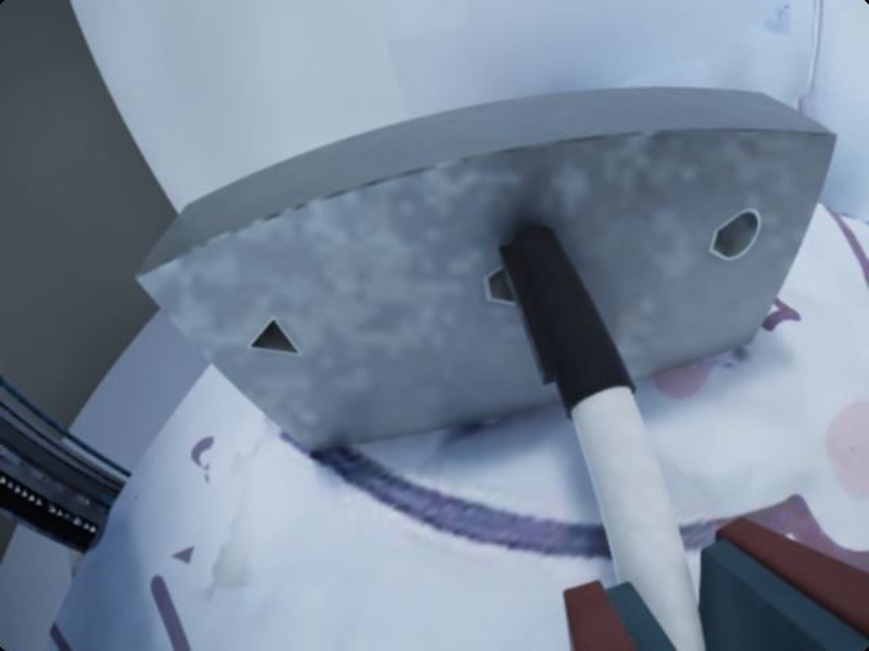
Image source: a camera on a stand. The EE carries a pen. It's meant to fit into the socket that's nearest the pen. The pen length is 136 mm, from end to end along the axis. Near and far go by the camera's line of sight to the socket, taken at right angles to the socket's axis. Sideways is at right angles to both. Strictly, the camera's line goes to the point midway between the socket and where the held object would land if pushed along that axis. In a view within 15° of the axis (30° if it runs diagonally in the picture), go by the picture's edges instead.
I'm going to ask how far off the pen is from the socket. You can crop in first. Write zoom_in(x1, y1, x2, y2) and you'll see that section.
zoom_in(330, 130, 690, 490)
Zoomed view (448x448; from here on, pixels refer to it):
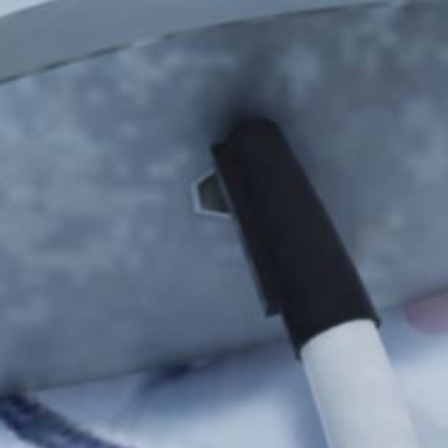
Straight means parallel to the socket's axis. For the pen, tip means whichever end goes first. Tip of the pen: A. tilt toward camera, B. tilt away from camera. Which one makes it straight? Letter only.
B
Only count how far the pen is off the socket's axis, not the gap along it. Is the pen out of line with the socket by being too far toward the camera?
Yes
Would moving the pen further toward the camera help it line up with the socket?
No
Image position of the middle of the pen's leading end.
(246, 142)
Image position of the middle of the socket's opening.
(245, 186)
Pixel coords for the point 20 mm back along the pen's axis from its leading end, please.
(292, 244)
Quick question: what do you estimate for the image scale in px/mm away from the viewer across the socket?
4.2
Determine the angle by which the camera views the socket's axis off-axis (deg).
44
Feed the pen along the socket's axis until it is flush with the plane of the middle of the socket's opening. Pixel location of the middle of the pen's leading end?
(242, 135)
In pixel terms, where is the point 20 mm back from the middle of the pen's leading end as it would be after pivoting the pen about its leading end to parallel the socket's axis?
(290, 234)
